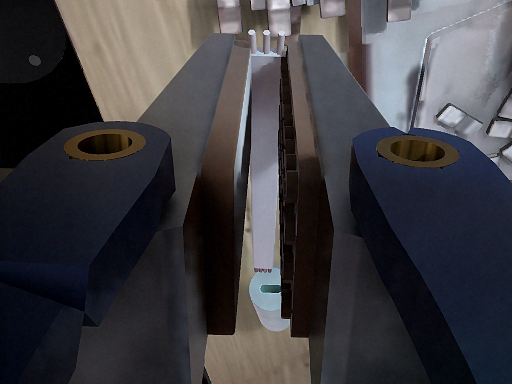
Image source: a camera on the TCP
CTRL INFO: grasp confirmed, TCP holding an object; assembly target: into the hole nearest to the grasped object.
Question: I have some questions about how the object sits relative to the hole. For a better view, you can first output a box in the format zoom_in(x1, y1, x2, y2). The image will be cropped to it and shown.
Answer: zoom_in(220, 220, 320, 320)
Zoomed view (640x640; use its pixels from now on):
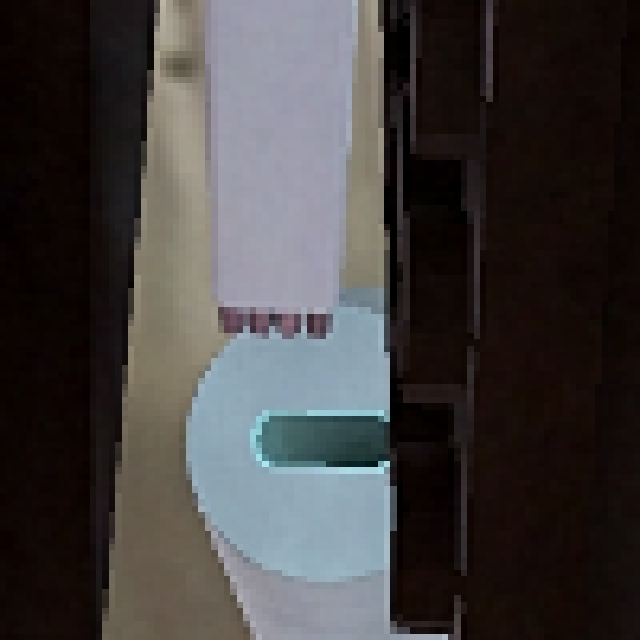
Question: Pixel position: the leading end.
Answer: (274, 325)
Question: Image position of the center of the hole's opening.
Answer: (325, 440)
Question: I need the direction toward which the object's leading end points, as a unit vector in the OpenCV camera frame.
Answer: [0.01, 0.47, 0.88]
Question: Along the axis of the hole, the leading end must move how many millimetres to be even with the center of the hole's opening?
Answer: Unclear when looking along the axis: about 7 to 29 mm. A side view would settle it.
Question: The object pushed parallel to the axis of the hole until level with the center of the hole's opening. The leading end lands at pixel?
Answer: (294, 400)
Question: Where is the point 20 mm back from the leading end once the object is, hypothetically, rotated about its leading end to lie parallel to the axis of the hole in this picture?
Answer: (248, 225)
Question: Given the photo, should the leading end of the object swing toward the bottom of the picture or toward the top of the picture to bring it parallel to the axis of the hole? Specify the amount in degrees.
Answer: 6° up
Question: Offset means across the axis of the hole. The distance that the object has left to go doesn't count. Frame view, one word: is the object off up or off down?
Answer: up
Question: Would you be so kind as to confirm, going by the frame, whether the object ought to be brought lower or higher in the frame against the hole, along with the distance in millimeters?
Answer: Lower, 2.3 mm
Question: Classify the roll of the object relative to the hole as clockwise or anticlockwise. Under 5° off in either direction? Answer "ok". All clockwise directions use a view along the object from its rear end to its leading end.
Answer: ok
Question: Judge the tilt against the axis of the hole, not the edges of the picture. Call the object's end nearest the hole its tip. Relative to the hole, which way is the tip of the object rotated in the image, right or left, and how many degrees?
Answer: Left, 4 degrees
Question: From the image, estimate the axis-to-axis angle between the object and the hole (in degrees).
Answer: 7
